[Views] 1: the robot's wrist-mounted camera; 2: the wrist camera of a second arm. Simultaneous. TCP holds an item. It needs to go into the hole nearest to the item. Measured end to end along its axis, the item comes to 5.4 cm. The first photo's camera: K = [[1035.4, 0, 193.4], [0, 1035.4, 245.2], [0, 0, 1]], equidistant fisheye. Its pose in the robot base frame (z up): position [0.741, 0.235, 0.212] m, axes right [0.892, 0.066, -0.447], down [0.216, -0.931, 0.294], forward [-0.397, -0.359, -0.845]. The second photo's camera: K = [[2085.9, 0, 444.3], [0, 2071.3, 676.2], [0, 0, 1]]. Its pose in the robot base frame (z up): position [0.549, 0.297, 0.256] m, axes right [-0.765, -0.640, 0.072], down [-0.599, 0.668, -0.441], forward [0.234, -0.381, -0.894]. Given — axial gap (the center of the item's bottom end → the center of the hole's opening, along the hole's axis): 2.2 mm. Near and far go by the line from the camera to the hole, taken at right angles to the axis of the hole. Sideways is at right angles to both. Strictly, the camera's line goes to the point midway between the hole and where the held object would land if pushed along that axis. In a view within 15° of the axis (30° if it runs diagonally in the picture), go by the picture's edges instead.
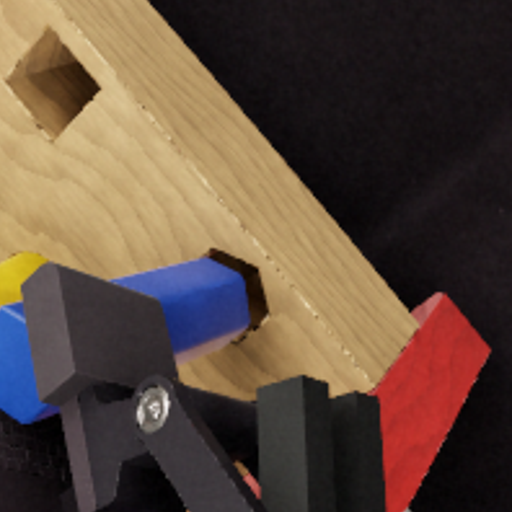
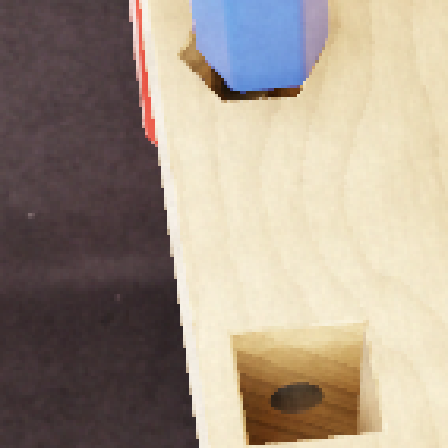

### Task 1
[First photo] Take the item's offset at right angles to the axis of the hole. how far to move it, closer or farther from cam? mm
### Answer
closer, 1.5 mm
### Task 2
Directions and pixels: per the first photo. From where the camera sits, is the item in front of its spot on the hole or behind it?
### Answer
behind
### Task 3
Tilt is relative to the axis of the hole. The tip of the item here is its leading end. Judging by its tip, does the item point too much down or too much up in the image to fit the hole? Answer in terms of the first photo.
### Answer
down
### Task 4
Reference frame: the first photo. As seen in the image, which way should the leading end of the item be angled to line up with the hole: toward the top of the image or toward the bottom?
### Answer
top
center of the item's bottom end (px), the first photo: (212, 302)
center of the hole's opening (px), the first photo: (225, 296)
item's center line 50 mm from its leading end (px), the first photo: (29, 360)
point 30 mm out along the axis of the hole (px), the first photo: (142, 361)
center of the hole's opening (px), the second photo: (250, 50)
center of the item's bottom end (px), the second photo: (262, 39)
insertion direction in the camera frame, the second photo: [-0.07, 0.44, 0.89]
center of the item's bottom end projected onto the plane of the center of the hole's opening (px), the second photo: (262, 52)
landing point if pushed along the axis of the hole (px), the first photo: (218, 298)
